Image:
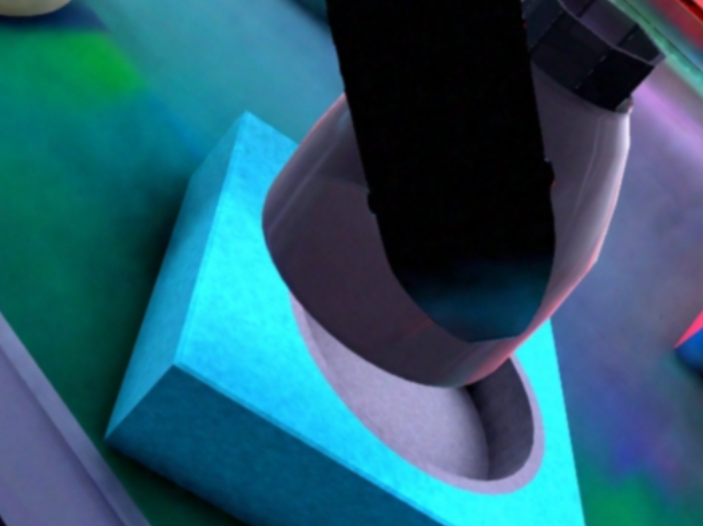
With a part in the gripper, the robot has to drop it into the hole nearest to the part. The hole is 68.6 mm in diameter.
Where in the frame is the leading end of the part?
(379, 275)
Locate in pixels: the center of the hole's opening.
(419, 348)
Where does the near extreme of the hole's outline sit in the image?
(362, 410)
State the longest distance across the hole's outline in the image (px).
303 px
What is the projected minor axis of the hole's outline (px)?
150 px
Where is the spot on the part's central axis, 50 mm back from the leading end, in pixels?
(511, 124)
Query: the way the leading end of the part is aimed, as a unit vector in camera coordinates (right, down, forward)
[-0.46, 0.69, 0.55]
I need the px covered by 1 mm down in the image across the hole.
4.4
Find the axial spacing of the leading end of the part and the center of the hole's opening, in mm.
4.8 mm
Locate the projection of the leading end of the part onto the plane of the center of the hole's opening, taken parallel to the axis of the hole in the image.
(366, 287)
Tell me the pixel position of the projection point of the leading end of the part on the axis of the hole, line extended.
(432, 337)
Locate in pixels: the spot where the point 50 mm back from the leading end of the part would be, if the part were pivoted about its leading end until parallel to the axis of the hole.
(524, 132)
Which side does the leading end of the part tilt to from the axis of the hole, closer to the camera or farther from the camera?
Farther
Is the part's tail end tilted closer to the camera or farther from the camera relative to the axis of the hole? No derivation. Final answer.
Closer
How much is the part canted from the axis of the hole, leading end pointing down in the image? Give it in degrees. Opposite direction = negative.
3
